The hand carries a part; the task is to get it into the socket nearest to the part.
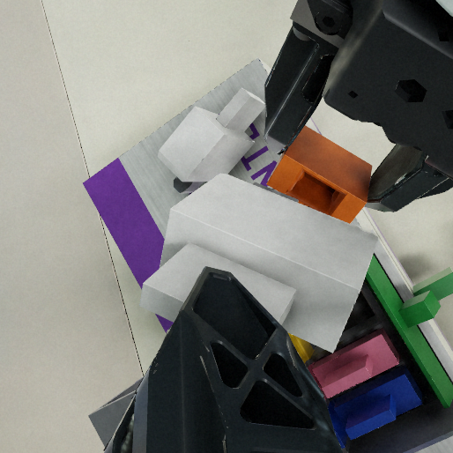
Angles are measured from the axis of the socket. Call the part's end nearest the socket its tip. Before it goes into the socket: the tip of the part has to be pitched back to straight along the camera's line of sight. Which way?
Toward the lens
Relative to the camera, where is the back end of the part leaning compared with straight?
Toward the camera
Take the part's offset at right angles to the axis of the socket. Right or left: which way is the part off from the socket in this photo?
It's off to the left.
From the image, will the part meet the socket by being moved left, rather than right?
No
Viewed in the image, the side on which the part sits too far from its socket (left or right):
Left
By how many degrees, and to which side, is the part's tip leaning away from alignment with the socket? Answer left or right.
9 degrees, right
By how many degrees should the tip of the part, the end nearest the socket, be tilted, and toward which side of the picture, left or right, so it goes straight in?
9° to the left
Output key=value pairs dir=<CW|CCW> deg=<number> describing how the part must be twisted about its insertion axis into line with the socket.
dir=CW deg=14
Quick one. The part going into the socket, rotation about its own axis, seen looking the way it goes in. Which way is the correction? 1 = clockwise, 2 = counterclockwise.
1
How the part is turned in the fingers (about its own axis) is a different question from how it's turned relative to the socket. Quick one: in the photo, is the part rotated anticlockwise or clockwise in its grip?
It's rotated anticlockwise in its grip.
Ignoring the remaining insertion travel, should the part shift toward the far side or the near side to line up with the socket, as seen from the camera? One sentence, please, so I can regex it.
It should shift toward the far side.
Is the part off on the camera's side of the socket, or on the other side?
the camera's side
